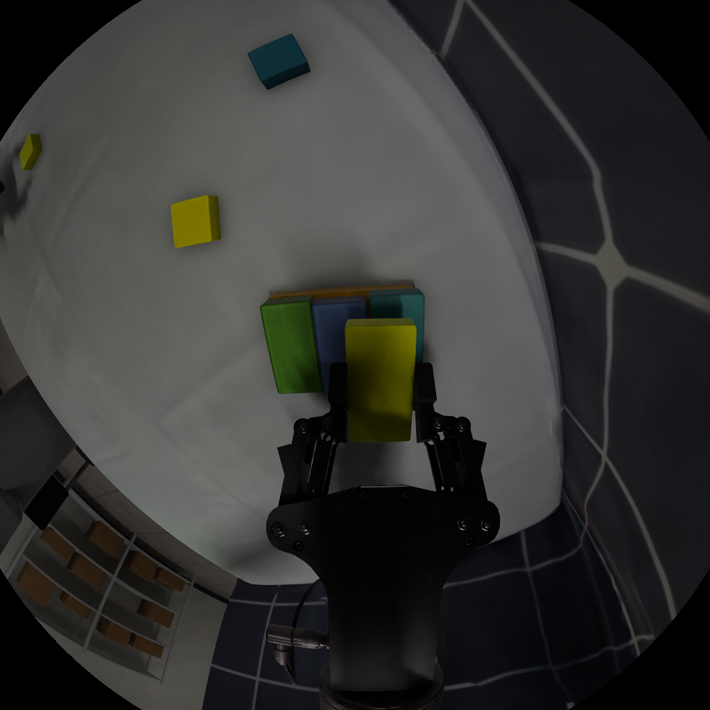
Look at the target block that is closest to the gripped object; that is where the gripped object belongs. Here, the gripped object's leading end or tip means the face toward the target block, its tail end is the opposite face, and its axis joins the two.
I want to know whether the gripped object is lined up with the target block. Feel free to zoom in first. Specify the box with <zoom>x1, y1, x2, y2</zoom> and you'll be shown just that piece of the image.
<zoom>280, 250, 500, 470</zoom>
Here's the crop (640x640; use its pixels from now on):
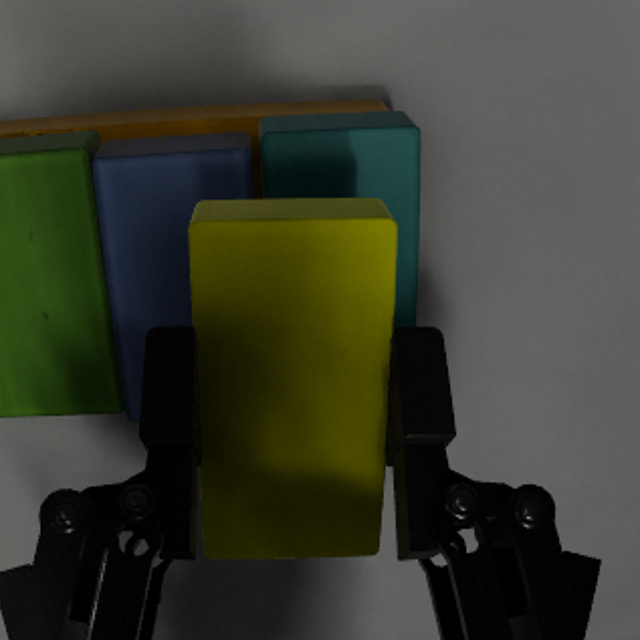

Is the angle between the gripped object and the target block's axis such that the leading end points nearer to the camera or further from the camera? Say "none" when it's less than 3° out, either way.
Further

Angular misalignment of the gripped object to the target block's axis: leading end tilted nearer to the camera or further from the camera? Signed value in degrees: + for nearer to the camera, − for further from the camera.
-5.9

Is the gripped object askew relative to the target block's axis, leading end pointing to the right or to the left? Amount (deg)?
Right, 1.3°

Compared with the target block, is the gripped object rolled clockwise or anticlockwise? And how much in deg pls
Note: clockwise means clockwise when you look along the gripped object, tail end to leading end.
Clockwise, 2.0°

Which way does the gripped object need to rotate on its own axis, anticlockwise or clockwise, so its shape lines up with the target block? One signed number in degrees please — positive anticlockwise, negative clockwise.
+2.0
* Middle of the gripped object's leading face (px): (290, 369)
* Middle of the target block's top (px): (183, 296)
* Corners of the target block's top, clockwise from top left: (88, 157), (252, 146), (266, 418), (125, 424)
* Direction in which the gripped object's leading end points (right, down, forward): [0.04, -0.34, 0.94]
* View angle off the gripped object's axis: 24.4°
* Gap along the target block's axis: 28 mm
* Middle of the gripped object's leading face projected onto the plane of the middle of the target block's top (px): (282, 299)
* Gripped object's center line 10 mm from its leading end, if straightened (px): (293, 400)
